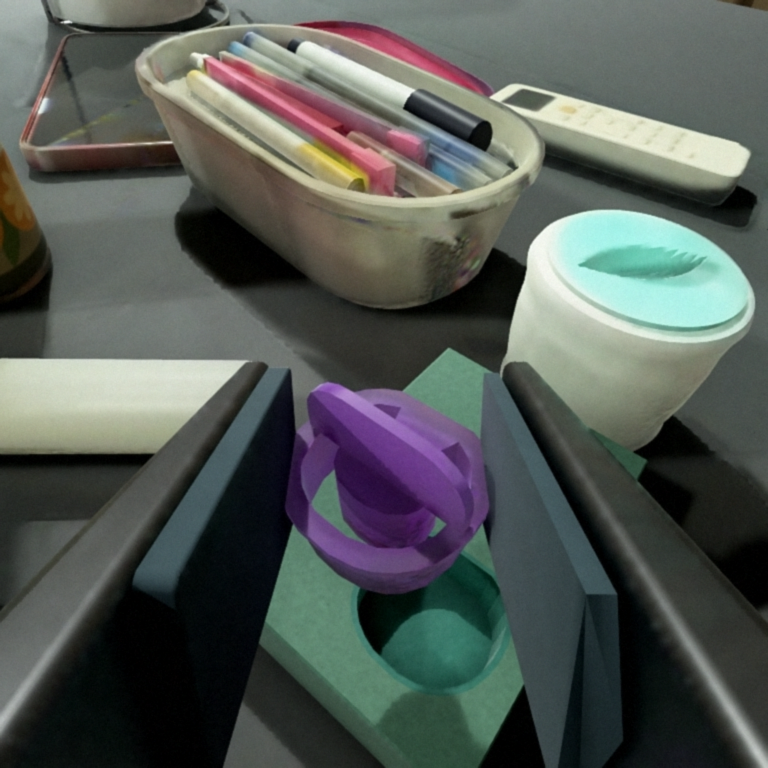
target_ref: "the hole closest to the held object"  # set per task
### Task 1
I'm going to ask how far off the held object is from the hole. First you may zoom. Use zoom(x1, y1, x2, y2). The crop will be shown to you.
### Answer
zoom(130, 290, 600, 760)
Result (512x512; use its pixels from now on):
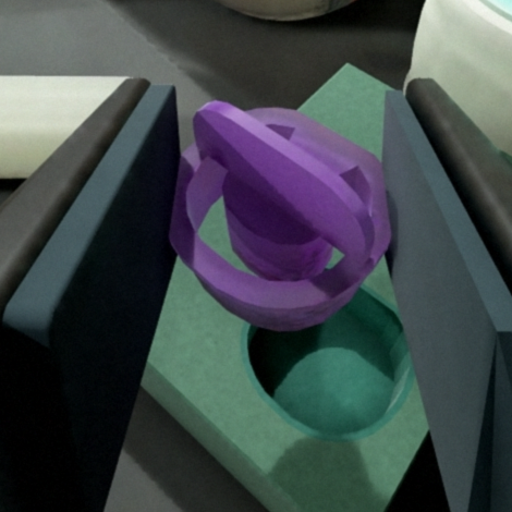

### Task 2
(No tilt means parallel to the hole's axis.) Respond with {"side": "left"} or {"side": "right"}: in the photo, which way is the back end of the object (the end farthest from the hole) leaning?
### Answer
{"side": "left"}

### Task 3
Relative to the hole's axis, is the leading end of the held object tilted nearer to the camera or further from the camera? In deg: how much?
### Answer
Further, 1°

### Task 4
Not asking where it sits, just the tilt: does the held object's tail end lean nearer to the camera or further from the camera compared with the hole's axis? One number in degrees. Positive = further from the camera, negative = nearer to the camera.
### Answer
-1
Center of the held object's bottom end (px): [279, 239]
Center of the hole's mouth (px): [328, 343]
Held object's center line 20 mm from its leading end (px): [278, 154]
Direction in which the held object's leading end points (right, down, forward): [0.01, 0.66, 0.75]

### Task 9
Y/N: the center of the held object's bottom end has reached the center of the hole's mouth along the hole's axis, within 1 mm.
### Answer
No
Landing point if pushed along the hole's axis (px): [266, 333]
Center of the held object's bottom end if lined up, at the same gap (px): [361, 251]
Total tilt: 4°
